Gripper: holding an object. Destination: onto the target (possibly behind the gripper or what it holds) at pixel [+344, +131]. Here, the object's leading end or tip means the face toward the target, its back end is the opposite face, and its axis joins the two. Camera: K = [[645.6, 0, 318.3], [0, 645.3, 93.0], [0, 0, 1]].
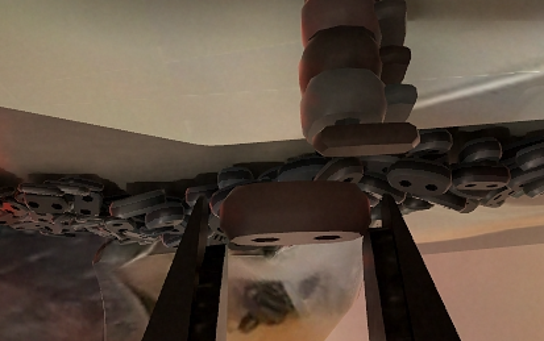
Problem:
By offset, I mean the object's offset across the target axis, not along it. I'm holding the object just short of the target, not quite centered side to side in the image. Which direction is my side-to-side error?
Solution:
Leftward.
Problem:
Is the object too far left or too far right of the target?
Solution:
left
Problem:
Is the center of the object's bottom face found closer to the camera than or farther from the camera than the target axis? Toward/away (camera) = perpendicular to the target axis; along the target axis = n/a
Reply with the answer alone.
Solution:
closer
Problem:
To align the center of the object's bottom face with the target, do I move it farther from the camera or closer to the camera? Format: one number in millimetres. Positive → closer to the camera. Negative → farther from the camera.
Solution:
-5.9
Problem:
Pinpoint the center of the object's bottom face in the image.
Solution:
(295, 190)
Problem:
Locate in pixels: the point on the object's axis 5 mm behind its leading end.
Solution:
(296, 223)
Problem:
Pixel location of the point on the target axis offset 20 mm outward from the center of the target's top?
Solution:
(355, 255)
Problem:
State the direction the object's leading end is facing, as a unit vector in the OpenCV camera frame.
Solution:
[-0.05, -0.93, 0.36]
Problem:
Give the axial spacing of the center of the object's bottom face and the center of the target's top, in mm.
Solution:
10.5 mm
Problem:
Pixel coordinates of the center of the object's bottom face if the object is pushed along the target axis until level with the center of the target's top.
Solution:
(291, 123)
